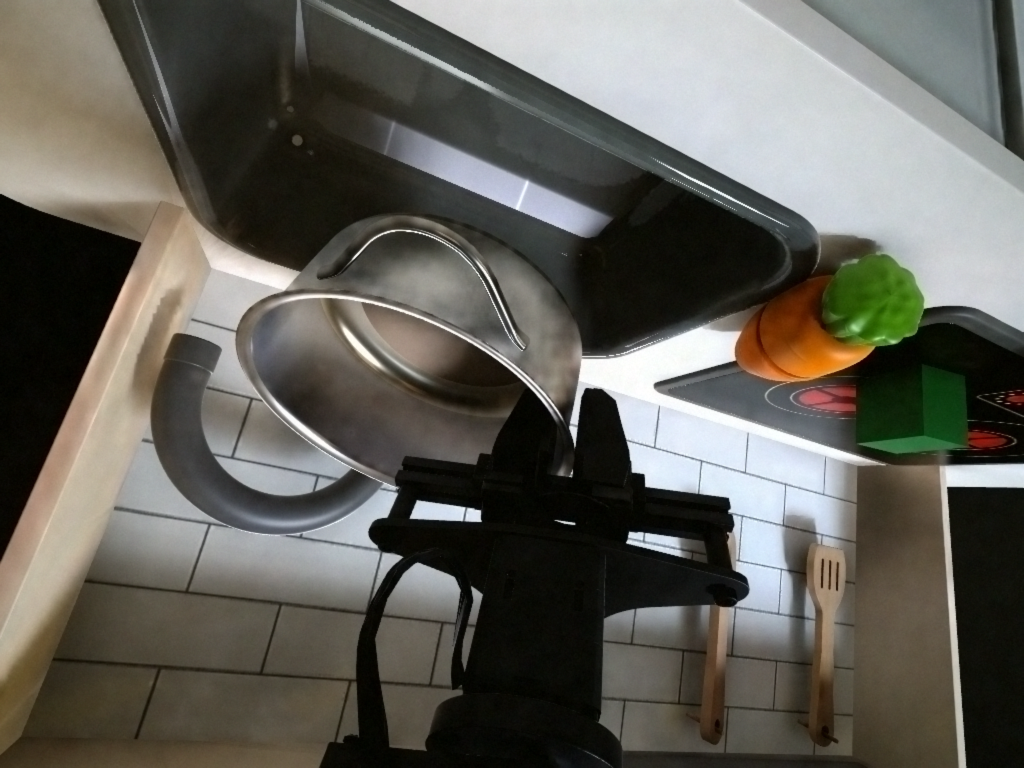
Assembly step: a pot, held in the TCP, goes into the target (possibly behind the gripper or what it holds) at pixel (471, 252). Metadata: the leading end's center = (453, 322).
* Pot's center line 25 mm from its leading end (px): (431, 367)
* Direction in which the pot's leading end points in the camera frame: [0.27, -0.77, 0.58]
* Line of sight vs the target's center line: 62°
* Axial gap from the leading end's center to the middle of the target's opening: 33 mm
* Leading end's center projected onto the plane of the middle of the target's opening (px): (469, 251)
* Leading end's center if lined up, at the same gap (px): (455, 323)
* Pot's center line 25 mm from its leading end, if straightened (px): (440, 379)
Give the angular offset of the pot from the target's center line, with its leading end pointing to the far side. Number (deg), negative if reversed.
20
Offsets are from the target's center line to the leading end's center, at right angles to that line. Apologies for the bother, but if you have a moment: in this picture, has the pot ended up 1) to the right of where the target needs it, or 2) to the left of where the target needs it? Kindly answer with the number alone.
2
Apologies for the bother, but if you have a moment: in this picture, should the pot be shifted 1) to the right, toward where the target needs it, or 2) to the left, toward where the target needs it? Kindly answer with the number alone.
1
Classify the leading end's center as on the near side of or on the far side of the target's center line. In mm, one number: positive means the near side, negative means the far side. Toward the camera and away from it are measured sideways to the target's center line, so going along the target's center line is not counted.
1
